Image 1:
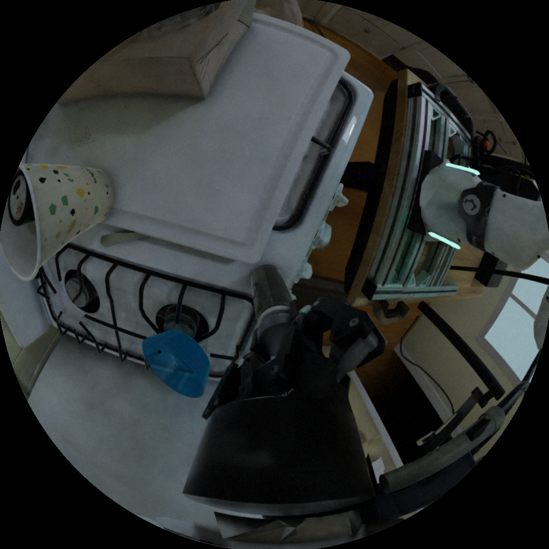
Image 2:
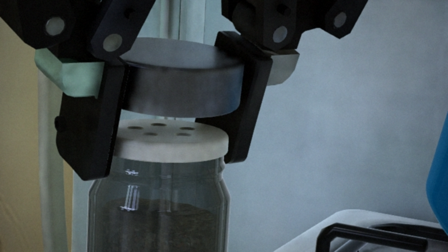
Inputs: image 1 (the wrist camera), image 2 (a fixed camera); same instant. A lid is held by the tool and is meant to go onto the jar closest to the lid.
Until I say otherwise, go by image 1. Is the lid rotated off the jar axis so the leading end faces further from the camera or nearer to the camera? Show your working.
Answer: Leading end at (280, 331)
10 mm back along its center line: (282, 338)
If it were straight, that would be at (282, 339)
The difference has a component of 0.7 px nearer to the camera
At about 0.7 px/mm, that's 0.7 / 0.7 = 1.0 mm
Its back end leans asin(1.0 / 10) = 6° that way, so its leading end points further from the camera
Answer: further
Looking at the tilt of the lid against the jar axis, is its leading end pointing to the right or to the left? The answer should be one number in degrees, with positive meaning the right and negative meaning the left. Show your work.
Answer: Leading end at (280, 331)
10 mm back along its center line: (282, 338)
If it were straight, that would be at (282, 339)
The difference has a component of 0.5 px to the left
At about 1.11 px/mm, that's 0.5 / 1.11 = 0.5 mm
Its back end leans asin(0.5 / 10) = 3° that way, so its leading end points to the right
Answer: 3
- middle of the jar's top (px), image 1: (279, 324)
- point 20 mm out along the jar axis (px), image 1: (283, 339)
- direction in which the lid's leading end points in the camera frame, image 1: [-0.11, -0.41, 0.91]
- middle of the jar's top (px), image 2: (162, 129)
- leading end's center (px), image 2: (166, 98)
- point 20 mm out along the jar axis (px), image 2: (165, 62)
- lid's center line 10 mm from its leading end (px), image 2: (169, 65)
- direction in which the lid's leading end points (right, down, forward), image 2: [-0.11, 0.96, 0.27]
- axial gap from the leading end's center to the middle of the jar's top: 9.5 mm
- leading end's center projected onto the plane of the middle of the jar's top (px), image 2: (164, 129)
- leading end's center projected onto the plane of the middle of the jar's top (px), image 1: (278, 324)
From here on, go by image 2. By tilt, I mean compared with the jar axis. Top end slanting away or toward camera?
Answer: toward
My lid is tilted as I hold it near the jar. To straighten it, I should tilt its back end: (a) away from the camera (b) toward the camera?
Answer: a
